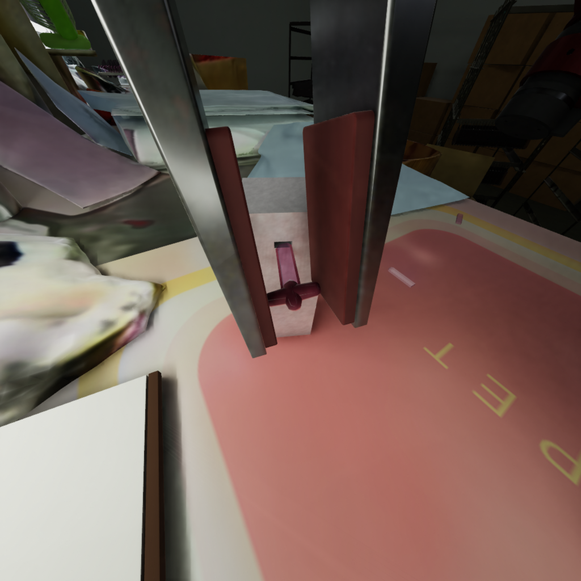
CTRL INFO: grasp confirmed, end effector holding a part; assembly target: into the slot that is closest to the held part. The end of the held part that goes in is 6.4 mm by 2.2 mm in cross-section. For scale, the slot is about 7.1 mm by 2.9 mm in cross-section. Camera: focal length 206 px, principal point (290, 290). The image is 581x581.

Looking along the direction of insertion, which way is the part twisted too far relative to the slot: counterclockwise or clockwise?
counterclockwise
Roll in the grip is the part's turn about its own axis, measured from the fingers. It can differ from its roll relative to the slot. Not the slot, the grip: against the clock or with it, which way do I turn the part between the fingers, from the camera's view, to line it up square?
with
